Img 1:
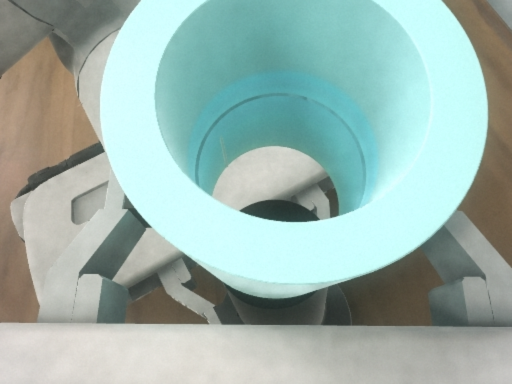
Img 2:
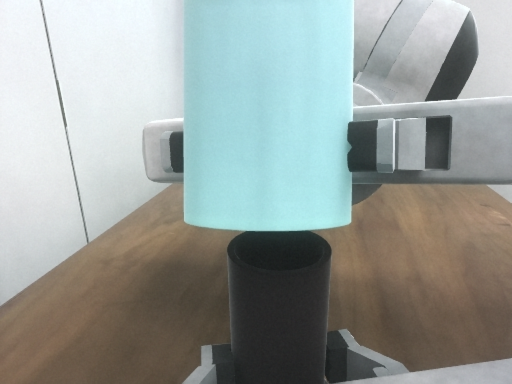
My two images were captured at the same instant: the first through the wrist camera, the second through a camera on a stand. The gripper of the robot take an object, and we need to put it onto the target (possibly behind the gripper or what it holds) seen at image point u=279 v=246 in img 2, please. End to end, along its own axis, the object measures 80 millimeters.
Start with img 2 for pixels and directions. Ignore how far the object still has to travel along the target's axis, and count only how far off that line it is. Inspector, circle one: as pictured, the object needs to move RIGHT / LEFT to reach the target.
Right

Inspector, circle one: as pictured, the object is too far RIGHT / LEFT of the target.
Left

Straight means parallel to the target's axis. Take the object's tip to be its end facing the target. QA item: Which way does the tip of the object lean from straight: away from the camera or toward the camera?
The tip leans 16° toward the camera.

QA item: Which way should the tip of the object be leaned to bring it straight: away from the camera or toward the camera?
The tip should be leaned 16° away from the camera.

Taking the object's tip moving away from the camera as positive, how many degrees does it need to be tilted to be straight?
16°

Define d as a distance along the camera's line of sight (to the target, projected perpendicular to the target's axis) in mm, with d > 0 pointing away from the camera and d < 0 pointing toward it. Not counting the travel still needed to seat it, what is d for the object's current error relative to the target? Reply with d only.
-9

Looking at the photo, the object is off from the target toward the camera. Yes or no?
Yes
